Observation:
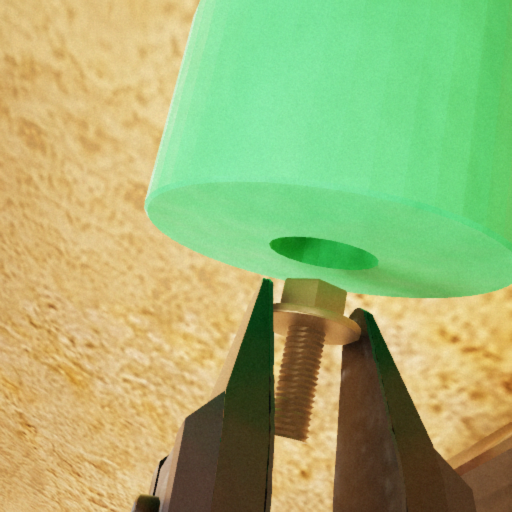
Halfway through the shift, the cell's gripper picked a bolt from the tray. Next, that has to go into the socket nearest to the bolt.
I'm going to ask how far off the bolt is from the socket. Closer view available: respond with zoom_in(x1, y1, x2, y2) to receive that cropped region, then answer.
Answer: zoom_in(170, 120, 480, 430)
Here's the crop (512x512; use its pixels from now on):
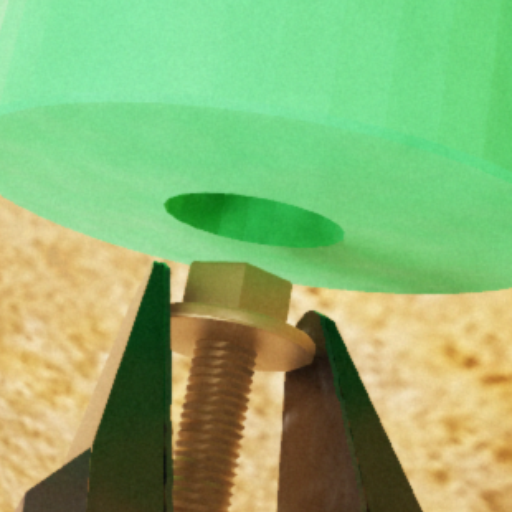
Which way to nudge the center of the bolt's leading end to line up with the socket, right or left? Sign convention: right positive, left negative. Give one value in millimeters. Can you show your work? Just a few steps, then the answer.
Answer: Leading end at (238, 279), socket at (253, 222)
Gap along the axis ≈ 6.6 mm
Pushed straight in, it lands at (247, 224)
Its miss has a component of 4.5 px left
Scale that way ≈ 8.71 px/mm
Offset = 4.5 / 8.71 = 0.5 mm
So: 0.5
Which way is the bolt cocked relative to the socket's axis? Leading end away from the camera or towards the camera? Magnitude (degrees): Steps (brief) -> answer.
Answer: If it were straight, the bolt would be seen about 79° from end-on
It's seen about 71° from end-on
Its rear end leans 79 - 71 = 8° towards the camera, so its leading end points away from the camera
So: 8 degrees away
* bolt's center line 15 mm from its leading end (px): (214, 407)
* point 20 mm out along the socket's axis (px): (222, 396)
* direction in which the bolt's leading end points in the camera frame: [0.21, -0.90, 0.37]
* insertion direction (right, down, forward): [0.20, -0.95, 0.22]
